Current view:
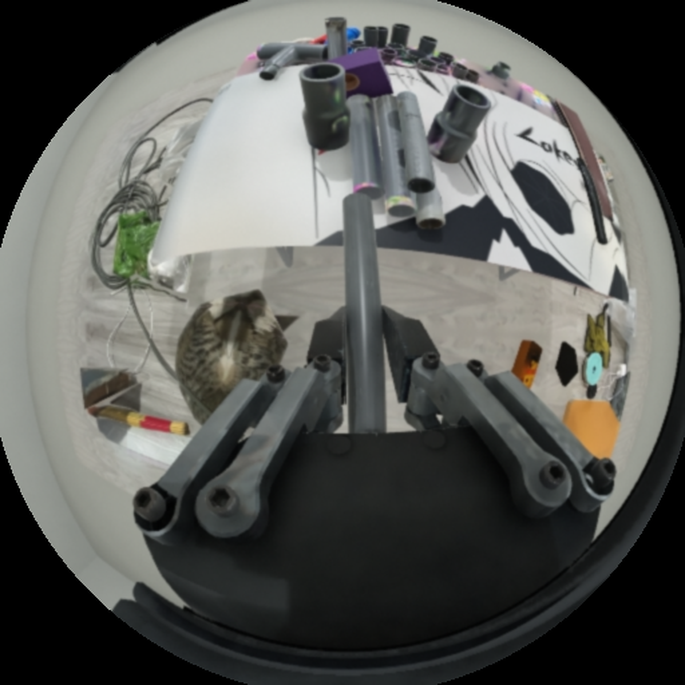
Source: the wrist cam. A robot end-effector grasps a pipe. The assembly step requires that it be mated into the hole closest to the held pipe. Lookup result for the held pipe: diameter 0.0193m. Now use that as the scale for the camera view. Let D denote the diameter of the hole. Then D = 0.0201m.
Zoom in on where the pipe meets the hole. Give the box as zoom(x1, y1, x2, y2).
zoom(170, 20, 490, 340)
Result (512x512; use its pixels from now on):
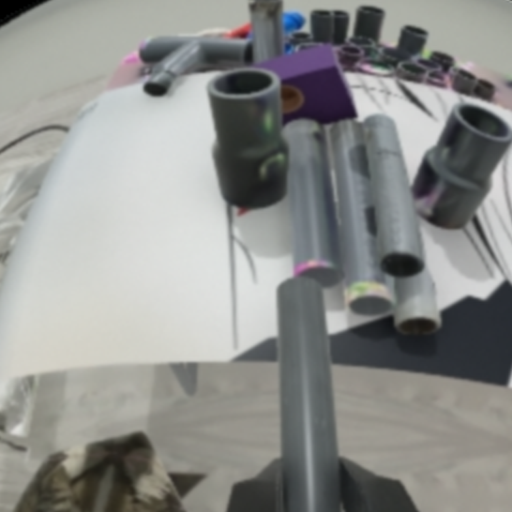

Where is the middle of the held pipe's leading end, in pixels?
(299, 291)

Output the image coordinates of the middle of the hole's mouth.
(283, 99)

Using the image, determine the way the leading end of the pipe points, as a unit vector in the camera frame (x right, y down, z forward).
[-0.02, -0.98, 0.19]

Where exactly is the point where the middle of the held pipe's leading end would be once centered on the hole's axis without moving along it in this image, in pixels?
(289, 298)

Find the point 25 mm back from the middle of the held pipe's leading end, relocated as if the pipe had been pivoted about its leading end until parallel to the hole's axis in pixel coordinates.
(301, 345)

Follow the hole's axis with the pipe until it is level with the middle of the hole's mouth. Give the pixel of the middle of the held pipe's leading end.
(289, 92)

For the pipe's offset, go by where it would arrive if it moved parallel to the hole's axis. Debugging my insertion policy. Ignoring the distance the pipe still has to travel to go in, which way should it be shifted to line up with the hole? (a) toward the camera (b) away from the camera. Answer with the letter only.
b

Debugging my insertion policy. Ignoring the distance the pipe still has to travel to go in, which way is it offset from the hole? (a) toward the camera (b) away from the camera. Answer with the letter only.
a

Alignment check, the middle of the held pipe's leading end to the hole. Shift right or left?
left

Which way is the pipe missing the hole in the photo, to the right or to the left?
It's missing it to the right.

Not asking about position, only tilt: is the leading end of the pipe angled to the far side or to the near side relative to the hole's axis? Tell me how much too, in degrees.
14° to the far side

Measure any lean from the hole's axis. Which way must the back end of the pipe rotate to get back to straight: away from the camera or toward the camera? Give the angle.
Away from the camera, 14°
